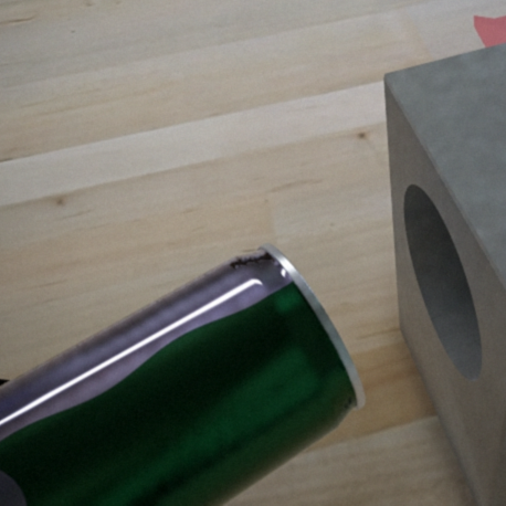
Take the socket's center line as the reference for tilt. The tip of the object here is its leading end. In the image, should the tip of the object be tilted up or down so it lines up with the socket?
down

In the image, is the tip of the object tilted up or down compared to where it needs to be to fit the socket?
up

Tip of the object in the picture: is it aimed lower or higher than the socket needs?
higher

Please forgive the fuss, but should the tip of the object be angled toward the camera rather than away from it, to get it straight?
Yes

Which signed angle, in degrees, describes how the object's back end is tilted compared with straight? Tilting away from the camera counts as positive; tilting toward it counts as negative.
-7°

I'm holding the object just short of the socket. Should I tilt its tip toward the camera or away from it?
Toward the camera.
